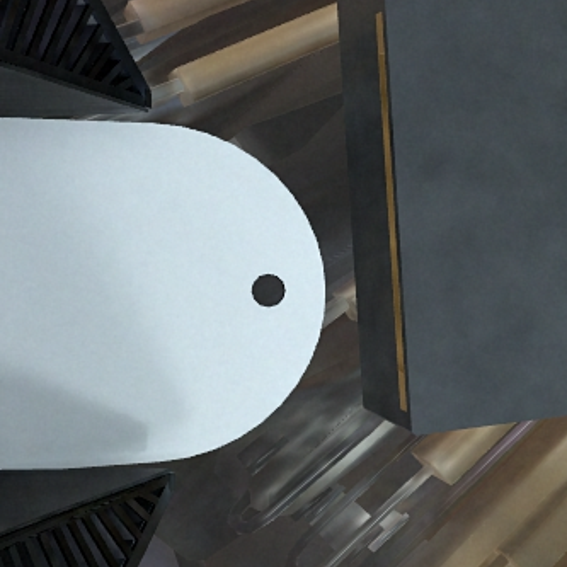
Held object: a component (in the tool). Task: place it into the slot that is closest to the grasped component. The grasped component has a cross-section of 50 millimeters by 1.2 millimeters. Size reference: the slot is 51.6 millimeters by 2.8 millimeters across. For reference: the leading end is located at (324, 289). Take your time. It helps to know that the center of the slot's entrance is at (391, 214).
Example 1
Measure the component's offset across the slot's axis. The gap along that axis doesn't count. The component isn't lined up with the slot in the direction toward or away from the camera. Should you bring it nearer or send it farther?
Farther
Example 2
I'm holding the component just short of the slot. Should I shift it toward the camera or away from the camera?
I should shift it away from the camera.
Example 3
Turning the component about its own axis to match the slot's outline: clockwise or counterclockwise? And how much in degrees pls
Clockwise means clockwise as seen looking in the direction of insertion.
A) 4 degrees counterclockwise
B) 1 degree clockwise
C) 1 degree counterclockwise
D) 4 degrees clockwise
D
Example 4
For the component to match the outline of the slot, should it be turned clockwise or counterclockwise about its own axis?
clockwise
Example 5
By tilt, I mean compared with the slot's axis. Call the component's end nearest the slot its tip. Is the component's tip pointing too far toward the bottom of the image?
Yes
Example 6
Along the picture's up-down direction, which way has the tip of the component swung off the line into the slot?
Downward
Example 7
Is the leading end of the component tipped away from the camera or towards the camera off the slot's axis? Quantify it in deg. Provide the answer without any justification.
away, 1 degree
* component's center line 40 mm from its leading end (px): (44, 294)
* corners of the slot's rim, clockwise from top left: (378, 54), (383, 52), (403, 372), (398, 370)
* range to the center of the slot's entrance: 22.1 cm
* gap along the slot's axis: 12.3 mm
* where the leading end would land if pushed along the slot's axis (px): (401, 283)
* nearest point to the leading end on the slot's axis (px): (315, 218)
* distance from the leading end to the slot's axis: 11.6 mm
